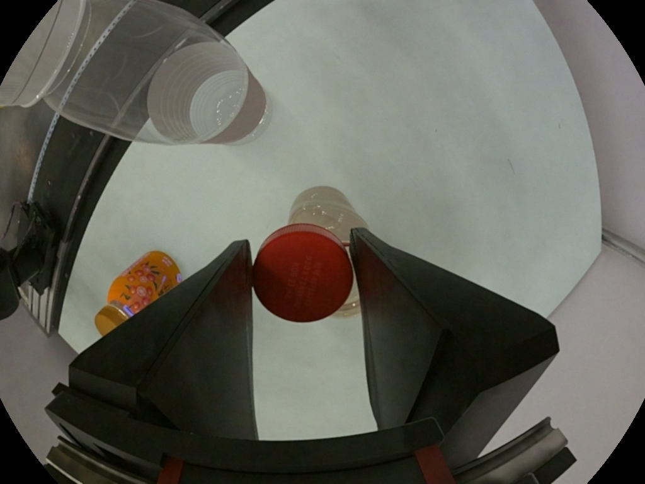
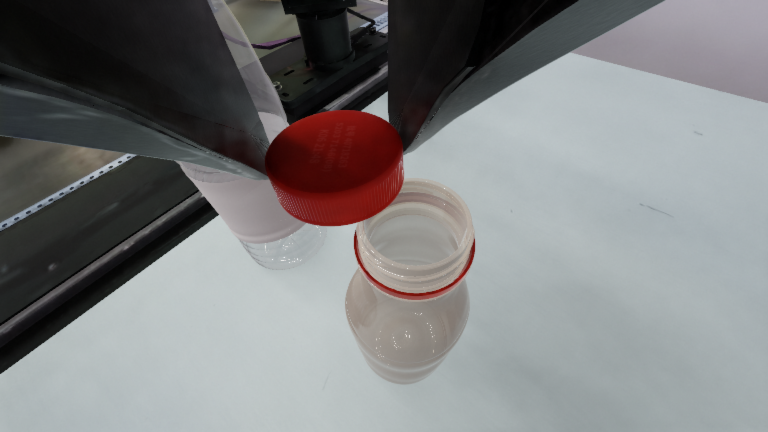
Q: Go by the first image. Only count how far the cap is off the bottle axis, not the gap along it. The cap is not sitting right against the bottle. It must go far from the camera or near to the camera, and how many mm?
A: Far from the camera, by 19.3 mm.

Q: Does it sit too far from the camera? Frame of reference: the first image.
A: No.

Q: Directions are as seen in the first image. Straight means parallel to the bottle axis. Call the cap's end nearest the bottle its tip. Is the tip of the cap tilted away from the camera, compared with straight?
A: Yes

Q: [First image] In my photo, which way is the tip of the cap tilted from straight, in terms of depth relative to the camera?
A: Away from the camera

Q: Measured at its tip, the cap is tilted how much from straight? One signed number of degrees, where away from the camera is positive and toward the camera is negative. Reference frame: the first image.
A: +4°

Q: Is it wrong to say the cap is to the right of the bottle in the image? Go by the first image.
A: Yes

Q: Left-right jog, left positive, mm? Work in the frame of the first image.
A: -17.7 mm

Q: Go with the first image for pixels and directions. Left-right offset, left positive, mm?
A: 17.7 mm
